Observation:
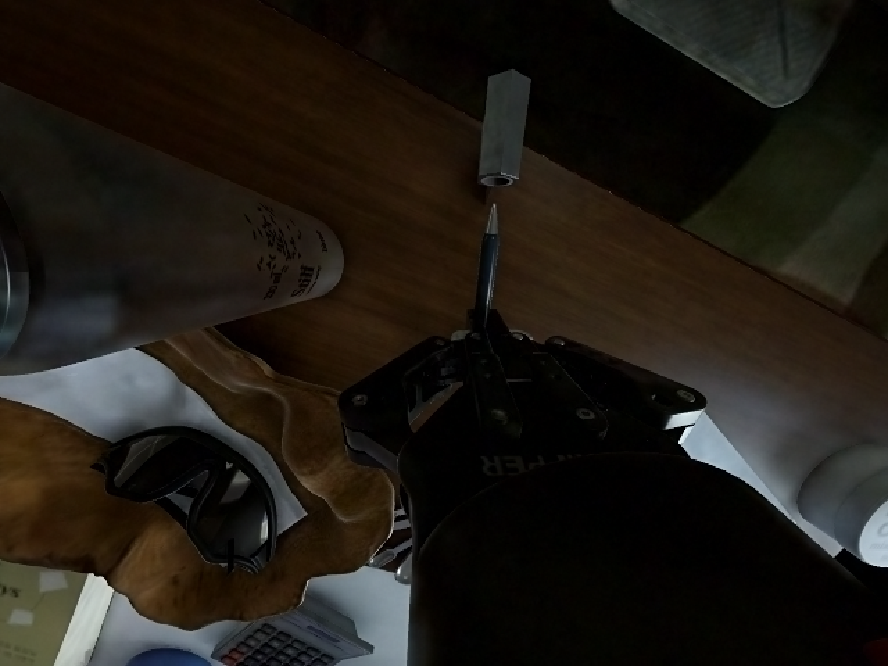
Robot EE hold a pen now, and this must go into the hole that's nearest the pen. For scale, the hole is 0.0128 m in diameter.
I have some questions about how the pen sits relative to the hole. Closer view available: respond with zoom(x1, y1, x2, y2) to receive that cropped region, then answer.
zoom(400, 140, 540, 280)
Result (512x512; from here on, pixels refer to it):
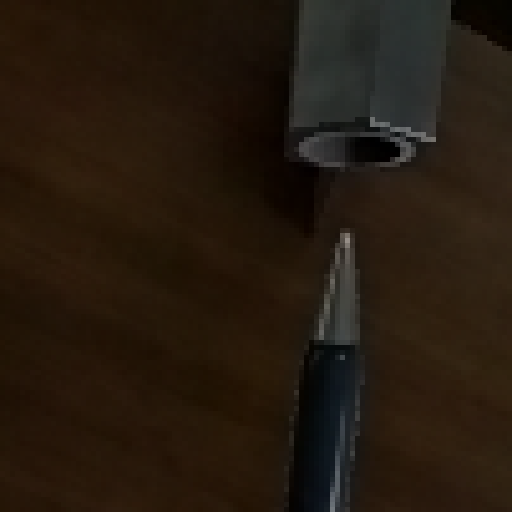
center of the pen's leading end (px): [346, 227]
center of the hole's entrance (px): [355, 151]
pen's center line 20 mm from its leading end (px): [330, 374]
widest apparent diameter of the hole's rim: 95 px
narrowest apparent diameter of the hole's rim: 31 px
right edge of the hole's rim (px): [403, 152]
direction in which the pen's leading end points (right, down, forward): [0.03, -0.88, -0.48]
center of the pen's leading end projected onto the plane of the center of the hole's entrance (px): [354, 154]

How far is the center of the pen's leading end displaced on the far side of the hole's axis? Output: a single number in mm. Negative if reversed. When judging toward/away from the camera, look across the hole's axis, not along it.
1.7

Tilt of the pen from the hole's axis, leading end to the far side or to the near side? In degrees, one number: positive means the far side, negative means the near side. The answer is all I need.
-14.5

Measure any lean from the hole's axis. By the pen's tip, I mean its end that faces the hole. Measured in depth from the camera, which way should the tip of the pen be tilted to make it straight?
Away from the camera
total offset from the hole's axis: 1.7 mm
